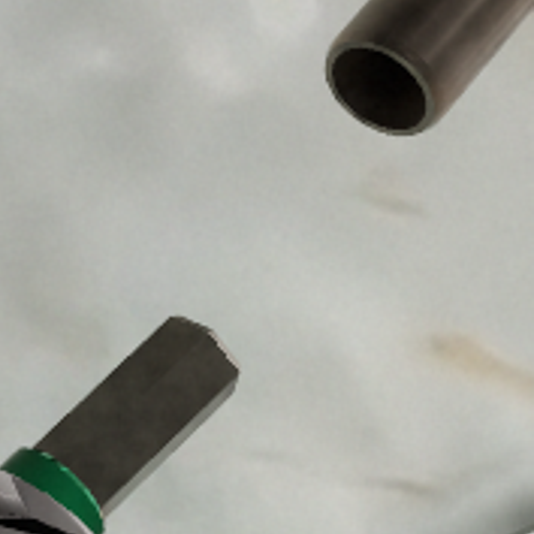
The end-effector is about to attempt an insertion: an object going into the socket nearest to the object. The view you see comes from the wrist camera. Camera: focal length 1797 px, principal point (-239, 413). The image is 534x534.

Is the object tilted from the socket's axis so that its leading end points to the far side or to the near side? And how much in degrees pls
near side, 4°
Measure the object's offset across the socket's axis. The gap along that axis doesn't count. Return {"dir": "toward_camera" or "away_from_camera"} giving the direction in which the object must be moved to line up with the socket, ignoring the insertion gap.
{"dir": "toward_camera"}
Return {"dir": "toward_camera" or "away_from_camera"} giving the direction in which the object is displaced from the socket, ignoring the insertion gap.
{"dir": "away_from_camera"}
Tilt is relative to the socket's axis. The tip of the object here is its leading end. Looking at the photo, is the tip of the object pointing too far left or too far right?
It's pointing too far right.
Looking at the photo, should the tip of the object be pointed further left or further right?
It should be pointed further left.
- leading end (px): (207, 349)
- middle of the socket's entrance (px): (378, 89)
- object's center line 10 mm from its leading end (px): (130, 423)
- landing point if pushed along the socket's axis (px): (401, 121)
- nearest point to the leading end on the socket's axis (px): (182, 317)
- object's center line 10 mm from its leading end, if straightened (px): (140, 428)
